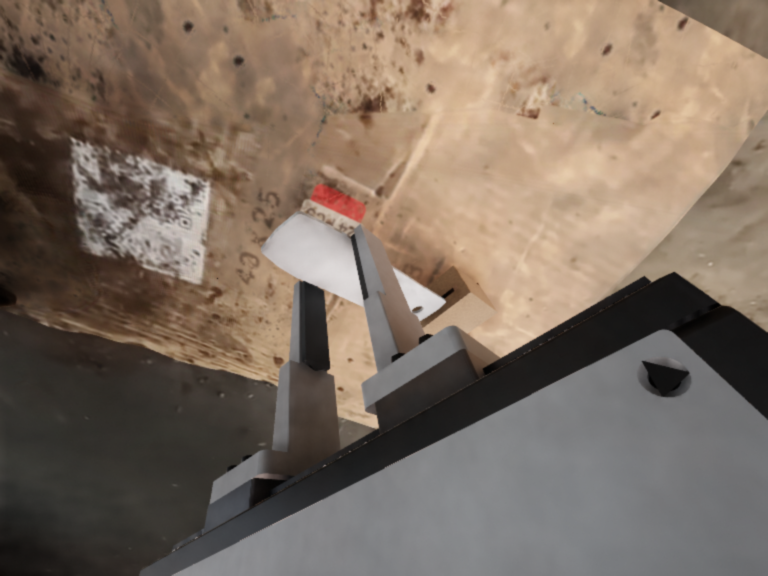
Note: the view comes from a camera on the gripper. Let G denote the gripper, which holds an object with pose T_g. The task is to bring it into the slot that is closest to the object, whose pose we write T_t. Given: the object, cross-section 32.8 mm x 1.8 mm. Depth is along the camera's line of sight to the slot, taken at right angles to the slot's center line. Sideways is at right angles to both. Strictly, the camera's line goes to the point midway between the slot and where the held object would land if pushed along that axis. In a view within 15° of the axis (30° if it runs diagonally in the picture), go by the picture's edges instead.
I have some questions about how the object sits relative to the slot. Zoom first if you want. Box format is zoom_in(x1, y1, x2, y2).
zoom_in(270, 150, 510, 390)
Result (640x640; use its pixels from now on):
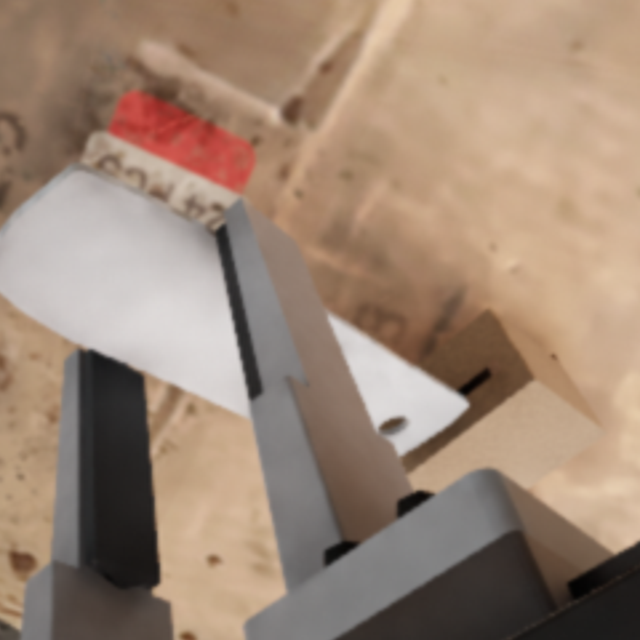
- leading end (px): (420, 440)
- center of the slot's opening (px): (437, 411)
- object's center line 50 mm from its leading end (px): (306, 378)
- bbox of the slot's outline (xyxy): [387, 366, 492, 454]
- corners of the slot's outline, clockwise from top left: (387, 445), (487, 366), (492, 375), (391, 454)
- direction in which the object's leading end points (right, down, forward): [0.58, 0.33, 0.75]
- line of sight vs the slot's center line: 40°
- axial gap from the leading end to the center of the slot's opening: 0.32 cm
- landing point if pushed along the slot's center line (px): (427, 444)
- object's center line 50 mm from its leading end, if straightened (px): (287, 368)

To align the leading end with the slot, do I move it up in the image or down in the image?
up

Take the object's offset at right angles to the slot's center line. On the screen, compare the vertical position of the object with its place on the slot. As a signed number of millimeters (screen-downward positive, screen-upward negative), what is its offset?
+8.7 mm

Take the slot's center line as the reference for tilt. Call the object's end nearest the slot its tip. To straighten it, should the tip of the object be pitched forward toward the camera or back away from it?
The tip should be pitched forward toward the camera.

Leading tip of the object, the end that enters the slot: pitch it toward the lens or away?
Toward the lens
